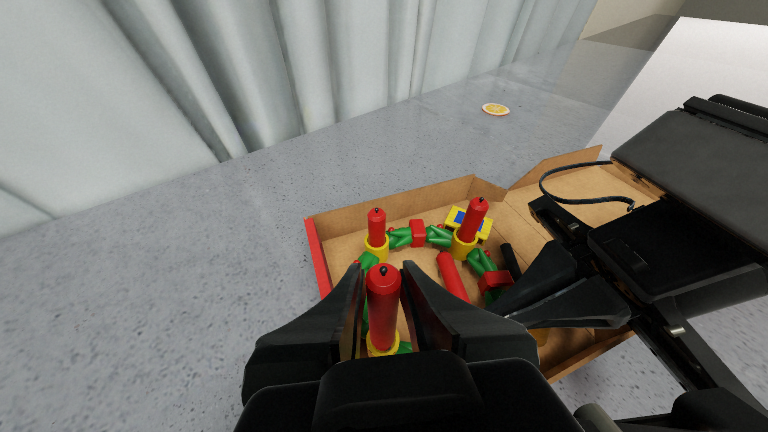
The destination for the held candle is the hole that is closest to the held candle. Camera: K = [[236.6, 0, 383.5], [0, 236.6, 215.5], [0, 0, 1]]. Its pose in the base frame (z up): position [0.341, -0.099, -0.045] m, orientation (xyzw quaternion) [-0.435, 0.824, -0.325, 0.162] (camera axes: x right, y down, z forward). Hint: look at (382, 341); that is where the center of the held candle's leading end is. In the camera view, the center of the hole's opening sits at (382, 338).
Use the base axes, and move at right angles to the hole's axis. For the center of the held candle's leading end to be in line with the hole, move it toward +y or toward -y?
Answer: -y
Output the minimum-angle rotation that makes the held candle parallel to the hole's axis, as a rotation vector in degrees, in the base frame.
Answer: [-2, -4, 0]
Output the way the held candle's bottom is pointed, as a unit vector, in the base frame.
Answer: [-0.07, 0.04, -1.00]
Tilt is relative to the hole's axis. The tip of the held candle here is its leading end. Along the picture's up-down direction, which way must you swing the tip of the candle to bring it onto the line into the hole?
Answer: Upward
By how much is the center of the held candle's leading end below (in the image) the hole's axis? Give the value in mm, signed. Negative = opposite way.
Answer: 5
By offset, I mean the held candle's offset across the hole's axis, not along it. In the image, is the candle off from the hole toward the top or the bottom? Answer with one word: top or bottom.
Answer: bottom
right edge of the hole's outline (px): (395, 338)
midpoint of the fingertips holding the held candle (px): (381, 277)
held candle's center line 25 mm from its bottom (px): (382, 325)
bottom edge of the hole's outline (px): (382, 353)
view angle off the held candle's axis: 19 degrees
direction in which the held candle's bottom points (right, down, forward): [-0.01, 0.73, 0.68]
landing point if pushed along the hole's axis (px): (382, 346)
